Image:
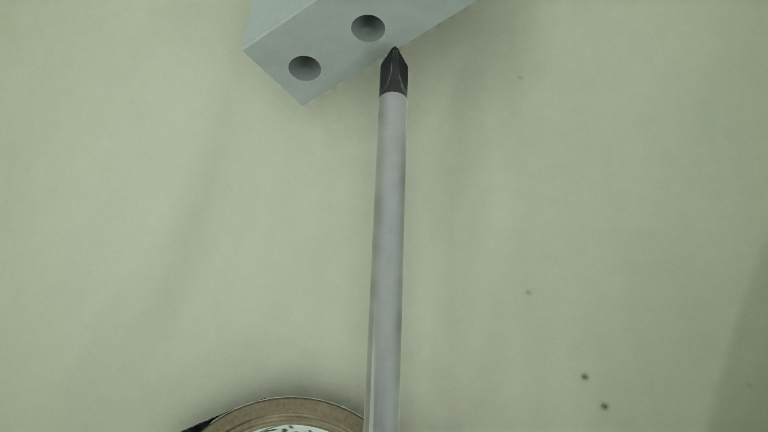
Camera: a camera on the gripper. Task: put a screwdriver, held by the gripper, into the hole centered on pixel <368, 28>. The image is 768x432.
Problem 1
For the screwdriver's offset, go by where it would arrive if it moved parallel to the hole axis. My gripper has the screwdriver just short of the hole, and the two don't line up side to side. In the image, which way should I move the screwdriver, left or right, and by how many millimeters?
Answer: Left, 5 mm

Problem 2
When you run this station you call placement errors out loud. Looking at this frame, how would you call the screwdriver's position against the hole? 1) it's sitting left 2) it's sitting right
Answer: 2

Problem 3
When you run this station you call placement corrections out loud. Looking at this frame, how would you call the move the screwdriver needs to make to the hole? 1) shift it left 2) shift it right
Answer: 1

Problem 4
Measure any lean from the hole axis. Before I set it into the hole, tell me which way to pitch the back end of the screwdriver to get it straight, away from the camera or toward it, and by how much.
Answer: Toward the camera by 11°

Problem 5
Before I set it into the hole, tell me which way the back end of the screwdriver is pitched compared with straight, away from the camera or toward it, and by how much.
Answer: Away from the camera by 11°

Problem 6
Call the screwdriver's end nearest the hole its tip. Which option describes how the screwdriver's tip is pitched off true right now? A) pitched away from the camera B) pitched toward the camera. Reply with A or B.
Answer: B

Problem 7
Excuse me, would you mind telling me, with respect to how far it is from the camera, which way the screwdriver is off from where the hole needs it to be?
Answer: Too far from the camera

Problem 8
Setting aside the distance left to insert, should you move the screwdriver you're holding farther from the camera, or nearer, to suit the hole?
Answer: Nearer

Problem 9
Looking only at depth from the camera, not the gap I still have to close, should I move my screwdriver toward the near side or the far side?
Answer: Toward the near side.
